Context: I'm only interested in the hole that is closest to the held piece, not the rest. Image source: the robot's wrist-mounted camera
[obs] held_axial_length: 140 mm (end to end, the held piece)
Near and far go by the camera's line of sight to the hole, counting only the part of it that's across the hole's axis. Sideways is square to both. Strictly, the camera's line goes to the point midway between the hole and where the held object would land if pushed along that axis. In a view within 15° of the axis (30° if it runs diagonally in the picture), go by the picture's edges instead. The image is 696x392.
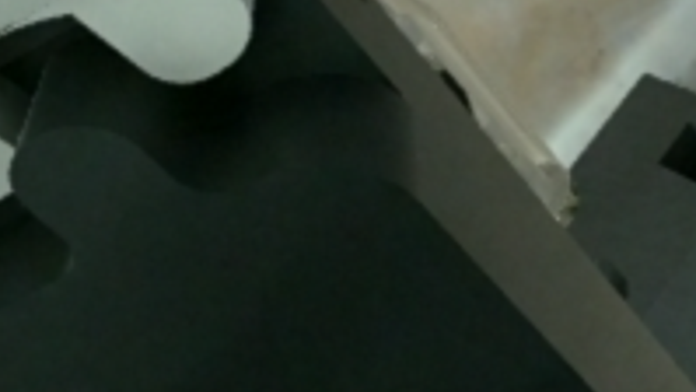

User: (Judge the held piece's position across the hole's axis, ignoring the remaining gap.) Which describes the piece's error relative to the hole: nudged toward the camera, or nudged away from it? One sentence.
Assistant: It's nudged away from the camera.

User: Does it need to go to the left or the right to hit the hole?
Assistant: left

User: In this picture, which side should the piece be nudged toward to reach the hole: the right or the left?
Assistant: It should be nudged toward the left.

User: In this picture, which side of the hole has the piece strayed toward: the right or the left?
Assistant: It has strayed toward the right.
